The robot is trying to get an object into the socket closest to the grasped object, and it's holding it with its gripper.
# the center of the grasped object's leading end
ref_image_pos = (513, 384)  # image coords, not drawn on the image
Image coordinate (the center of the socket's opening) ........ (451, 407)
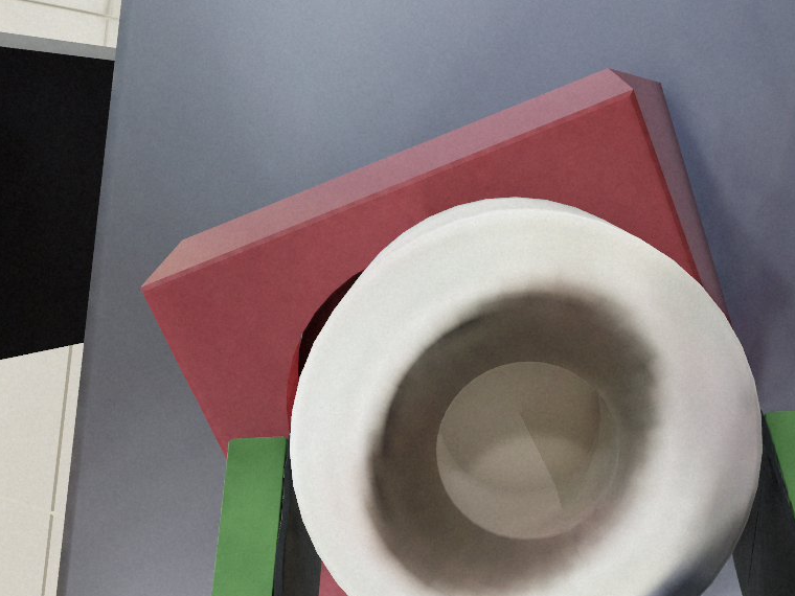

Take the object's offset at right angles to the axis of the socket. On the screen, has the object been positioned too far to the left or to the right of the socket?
It has been positioned too far to the right.
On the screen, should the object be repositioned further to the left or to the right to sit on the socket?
It should be repositioned further to the left.
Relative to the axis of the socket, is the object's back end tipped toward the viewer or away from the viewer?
toward
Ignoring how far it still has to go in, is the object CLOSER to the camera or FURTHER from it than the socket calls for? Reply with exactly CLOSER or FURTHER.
CLOSER
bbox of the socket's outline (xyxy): [287, 246, 614, 555]
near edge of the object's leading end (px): (502, 197)
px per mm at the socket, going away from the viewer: 5.1
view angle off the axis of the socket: 19 degrees
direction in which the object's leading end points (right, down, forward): [-0.04, -0.19, 0.98]
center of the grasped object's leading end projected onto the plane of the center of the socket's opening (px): (504, 318)
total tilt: 8 degrees
